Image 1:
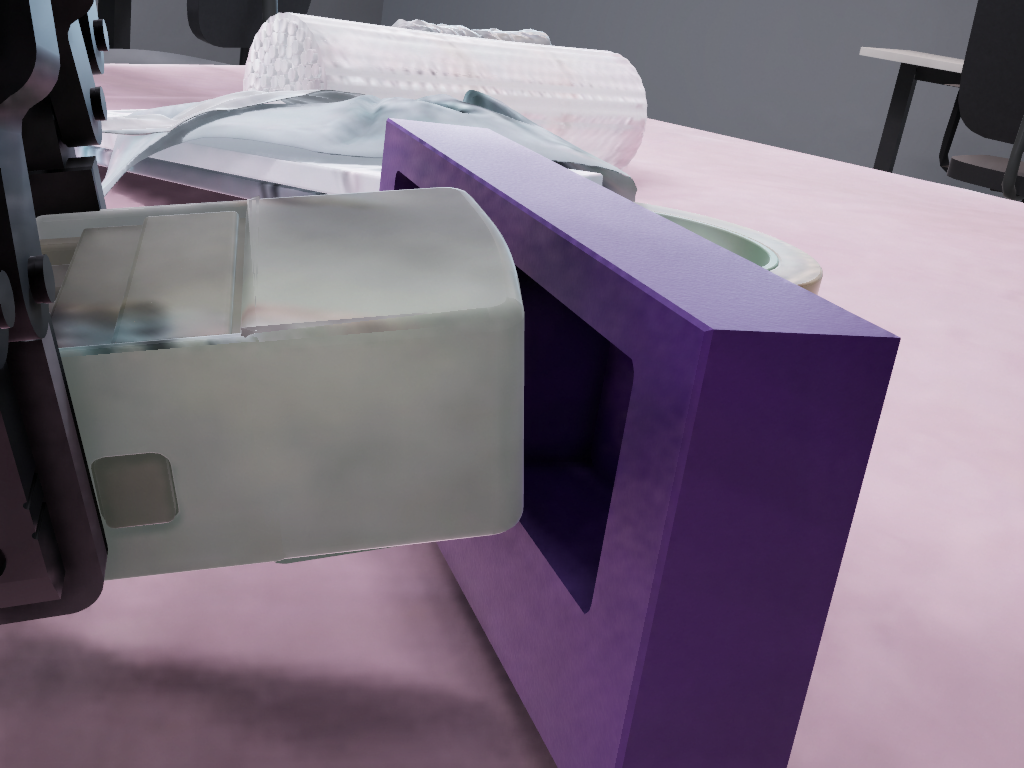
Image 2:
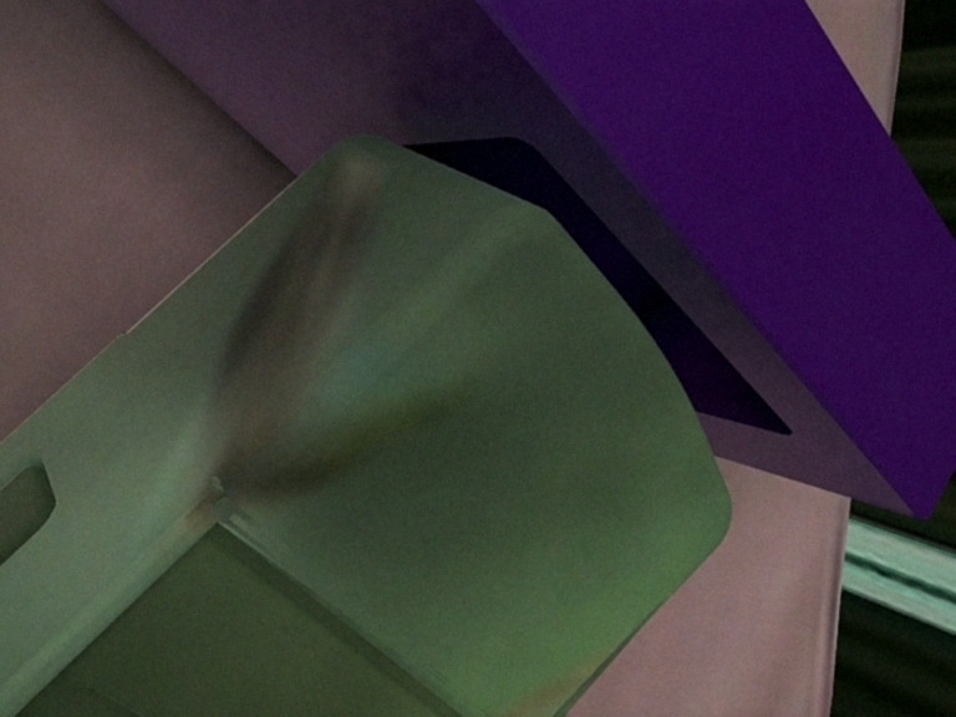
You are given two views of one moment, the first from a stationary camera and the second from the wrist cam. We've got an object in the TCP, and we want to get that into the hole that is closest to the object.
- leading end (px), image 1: (509, 344)
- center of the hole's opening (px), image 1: (543, 420)
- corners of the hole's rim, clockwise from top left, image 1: (506, 257), (636, 363), (588, 619), (477, 461)
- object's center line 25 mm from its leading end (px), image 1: (339, 359)
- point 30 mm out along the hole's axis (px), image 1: (342, 418)
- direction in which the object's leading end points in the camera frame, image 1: [0.98, -0.09, 0.16]
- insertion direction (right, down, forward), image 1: [0.94, 0.02, 0.35]
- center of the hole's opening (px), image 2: (570, 291)
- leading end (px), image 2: (572, 307)
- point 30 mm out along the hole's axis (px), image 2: (428, 507)
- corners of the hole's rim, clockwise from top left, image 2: (348, 149), (524, 135), (799, 438), (598, 385)
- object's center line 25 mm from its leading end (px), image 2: (400, 475)
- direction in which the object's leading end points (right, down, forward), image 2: [0.71, -0.69, 0.13]
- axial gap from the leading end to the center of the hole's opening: 5.0 mm
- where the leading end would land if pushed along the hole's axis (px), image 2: (597, 269)
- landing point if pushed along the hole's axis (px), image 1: (540, 345)
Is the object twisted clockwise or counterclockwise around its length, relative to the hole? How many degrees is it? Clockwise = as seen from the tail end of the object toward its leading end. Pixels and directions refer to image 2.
8 degrees clockwise
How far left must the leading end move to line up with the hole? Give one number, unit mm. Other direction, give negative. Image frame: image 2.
1.1
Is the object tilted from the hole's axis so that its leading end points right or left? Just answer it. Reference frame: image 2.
right
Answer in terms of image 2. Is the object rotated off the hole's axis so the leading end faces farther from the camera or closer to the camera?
closer
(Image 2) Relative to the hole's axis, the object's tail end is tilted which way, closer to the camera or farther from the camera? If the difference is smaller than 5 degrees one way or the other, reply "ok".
ok
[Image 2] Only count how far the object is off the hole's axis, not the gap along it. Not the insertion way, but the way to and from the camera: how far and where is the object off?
11.2 mm too close to the camera
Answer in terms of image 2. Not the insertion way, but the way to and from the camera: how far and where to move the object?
11.2 mm farther from the camera
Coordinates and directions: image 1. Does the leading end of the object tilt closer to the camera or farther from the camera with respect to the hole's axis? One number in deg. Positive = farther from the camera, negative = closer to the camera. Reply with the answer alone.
-11
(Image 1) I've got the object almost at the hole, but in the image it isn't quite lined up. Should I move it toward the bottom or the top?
bottom
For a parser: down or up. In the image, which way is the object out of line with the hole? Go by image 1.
up
